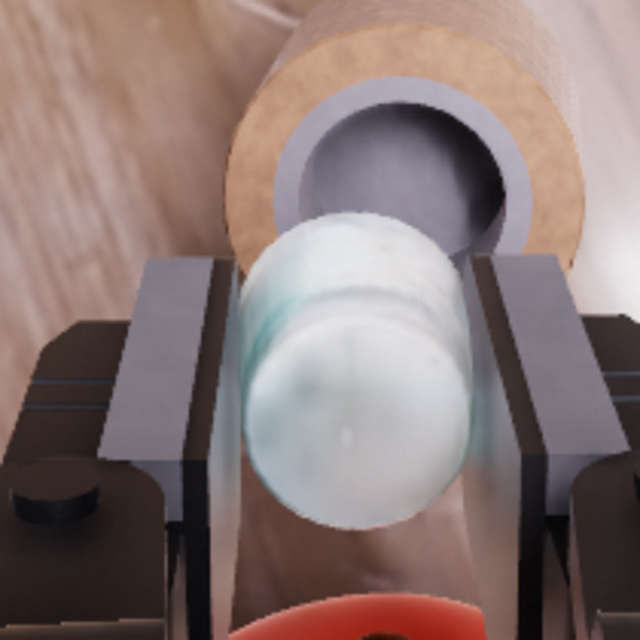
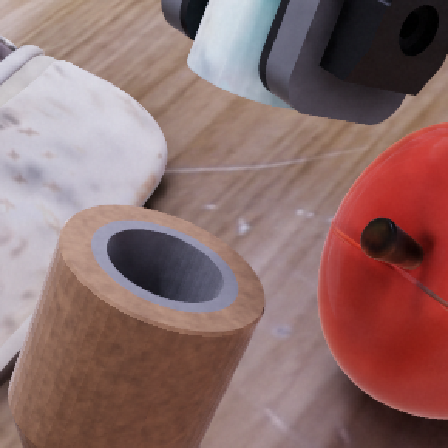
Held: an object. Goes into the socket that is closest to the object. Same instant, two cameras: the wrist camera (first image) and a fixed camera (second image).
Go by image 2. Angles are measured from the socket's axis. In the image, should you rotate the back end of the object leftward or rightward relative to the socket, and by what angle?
Rightward, 4°
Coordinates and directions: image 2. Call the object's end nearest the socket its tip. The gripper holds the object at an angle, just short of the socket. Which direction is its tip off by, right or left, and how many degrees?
Right, 4 degrees
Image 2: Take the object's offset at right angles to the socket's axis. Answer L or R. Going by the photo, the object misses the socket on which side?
R
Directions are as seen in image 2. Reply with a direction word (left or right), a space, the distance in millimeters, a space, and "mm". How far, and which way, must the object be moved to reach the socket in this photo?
left 1.2 mm
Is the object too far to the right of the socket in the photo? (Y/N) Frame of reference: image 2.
Y
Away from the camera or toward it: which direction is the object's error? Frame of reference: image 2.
Toward the camera.
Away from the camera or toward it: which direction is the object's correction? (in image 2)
Away from the camera.
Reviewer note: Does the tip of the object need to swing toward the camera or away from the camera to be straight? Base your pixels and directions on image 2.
The tip needs to swing 5° away from the camera.
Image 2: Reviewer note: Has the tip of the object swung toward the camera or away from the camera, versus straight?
The tip has swung 5° toward the camera.
